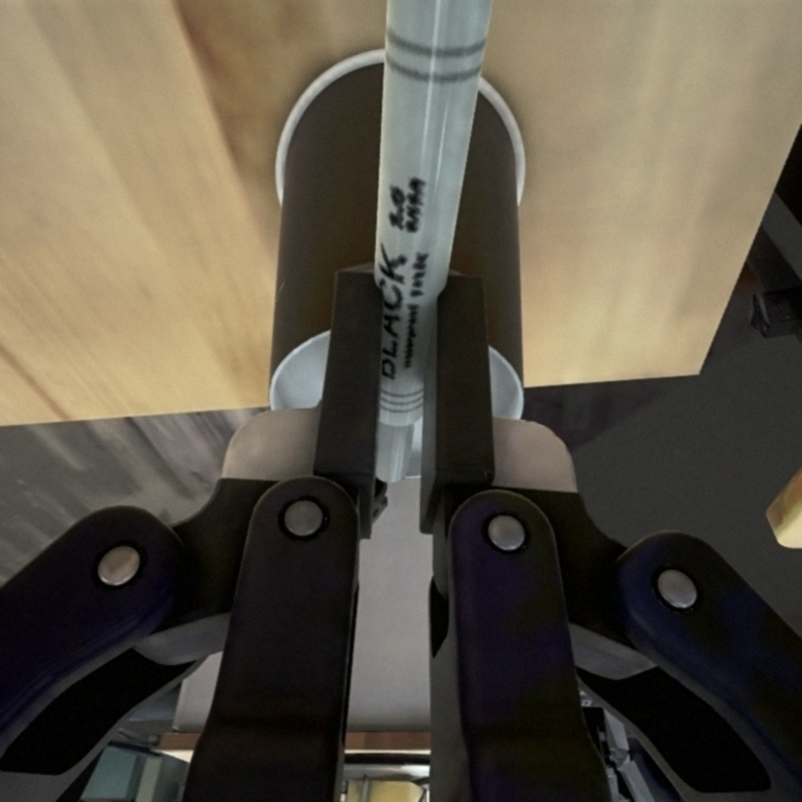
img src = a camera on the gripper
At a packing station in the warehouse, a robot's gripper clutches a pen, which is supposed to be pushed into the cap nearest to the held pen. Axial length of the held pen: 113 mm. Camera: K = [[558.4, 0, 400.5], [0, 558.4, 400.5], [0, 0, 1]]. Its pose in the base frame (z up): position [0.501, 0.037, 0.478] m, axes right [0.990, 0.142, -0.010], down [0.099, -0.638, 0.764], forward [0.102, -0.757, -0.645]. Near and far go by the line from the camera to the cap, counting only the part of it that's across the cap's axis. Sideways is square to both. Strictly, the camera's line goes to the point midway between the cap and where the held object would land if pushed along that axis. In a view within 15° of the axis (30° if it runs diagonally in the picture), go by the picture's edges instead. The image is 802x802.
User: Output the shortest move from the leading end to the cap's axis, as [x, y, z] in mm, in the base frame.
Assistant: [-2.6, 0.6, -1.7]
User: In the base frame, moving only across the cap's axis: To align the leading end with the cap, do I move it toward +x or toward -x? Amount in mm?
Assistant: -x, 2.6 mm
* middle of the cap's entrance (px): (365, 481)
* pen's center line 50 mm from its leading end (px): (405, 322)
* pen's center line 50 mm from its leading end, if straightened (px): (489, 324)
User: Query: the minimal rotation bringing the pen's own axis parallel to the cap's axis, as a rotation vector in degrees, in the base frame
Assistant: [-4, 1, -18]
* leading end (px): (390, 466)
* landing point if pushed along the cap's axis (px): (374, 488)
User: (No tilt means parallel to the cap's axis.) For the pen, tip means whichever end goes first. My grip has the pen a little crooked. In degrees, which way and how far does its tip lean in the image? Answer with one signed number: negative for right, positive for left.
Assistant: -14°
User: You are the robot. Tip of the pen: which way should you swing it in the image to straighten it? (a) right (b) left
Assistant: b
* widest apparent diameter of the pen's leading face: 37 px
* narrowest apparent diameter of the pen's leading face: 32 px
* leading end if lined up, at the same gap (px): (380, 458)
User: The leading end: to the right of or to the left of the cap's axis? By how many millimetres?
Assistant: right, 3.1 mm
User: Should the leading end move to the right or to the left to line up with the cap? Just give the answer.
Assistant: left
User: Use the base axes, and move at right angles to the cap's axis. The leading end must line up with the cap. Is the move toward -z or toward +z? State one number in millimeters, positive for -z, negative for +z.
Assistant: 1.7
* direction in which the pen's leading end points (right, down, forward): [-0.07, 0.59, 0.80]
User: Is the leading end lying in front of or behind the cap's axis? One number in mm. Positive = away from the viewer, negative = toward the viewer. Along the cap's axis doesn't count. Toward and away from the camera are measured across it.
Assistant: -0.3
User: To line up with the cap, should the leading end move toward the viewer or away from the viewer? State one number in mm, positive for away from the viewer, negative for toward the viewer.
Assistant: 0.3
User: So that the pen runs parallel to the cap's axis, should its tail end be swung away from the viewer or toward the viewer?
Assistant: away
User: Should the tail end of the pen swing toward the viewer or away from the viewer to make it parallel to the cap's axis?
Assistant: away
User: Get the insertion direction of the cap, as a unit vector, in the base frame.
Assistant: [-0.24, -0.97, 0.01]
